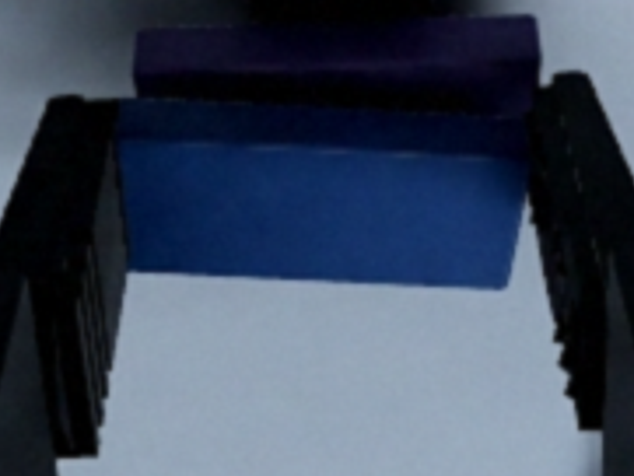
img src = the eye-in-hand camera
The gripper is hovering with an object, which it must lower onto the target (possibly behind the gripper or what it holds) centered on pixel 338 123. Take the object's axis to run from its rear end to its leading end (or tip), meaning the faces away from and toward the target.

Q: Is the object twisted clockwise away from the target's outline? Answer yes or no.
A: Yes
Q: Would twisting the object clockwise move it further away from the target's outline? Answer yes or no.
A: Yes
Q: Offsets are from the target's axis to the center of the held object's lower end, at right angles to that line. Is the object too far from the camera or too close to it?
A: Too far from the camera, by 1.7 mm.
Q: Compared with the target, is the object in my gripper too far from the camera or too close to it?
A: It's too far from the camera.
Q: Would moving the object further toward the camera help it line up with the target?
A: Yes
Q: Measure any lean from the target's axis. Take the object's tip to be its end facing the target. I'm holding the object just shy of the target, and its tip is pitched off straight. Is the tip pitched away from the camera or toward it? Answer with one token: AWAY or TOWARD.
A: AWAY
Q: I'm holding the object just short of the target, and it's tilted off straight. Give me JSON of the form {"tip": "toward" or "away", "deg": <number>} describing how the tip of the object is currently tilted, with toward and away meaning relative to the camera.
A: {"tip": "away", "deg": 13}
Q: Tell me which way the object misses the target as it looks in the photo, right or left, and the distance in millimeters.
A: Left, 2.6 millimeters
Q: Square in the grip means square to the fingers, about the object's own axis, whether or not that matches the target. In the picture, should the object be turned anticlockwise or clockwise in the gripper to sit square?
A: anticlockwise
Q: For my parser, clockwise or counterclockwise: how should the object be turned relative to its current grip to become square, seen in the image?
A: counterclockwise
